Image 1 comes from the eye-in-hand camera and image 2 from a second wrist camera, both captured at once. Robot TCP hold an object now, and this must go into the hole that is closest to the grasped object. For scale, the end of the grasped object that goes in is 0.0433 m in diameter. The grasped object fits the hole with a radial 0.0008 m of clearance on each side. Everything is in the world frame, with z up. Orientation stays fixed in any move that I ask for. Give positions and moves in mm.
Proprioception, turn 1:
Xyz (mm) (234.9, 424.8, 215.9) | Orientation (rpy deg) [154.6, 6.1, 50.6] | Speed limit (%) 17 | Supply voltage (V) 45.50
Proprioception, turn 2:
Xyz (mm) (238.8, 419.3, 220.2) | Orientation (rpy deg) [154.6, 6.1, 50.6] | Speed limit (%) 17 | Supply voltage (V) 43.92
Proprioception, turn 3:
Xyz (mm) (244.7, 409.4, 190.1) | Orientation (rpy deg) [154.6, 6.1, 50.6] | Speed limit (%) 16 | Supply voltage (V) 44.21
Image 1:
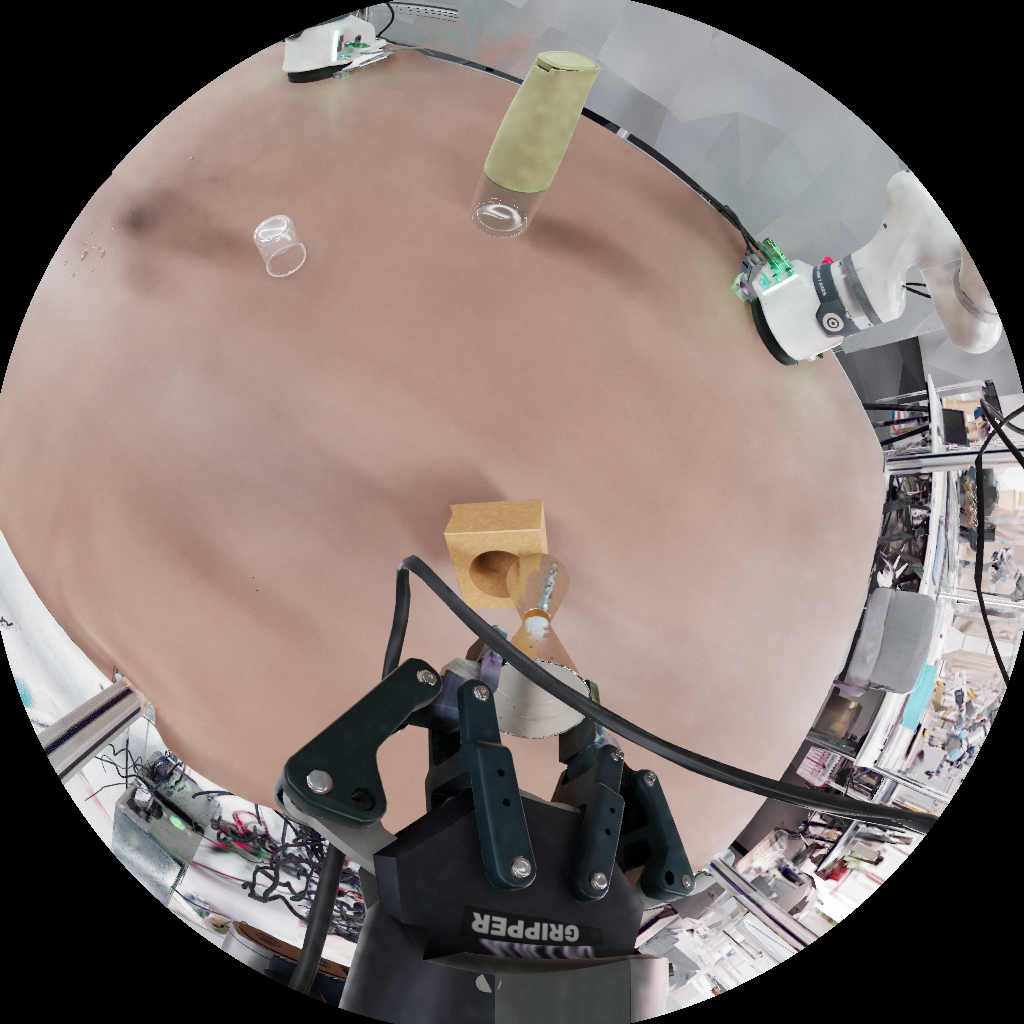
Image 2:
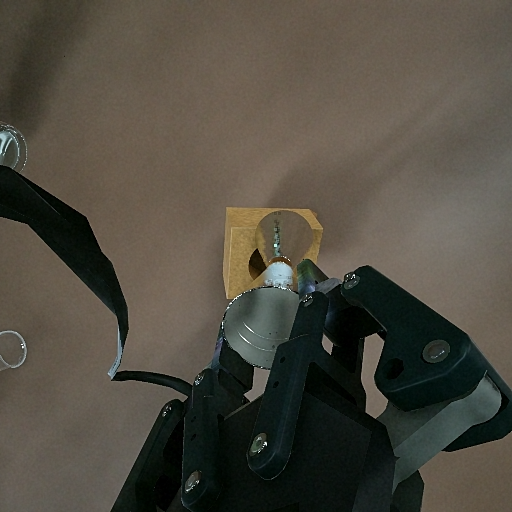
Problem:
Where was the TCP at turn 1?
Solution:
(234.9, 424.8, 215.9)

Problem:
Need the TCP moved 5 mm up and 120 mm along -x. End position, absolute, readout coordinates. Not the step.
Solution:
(124.7, 409.4, 195.1)
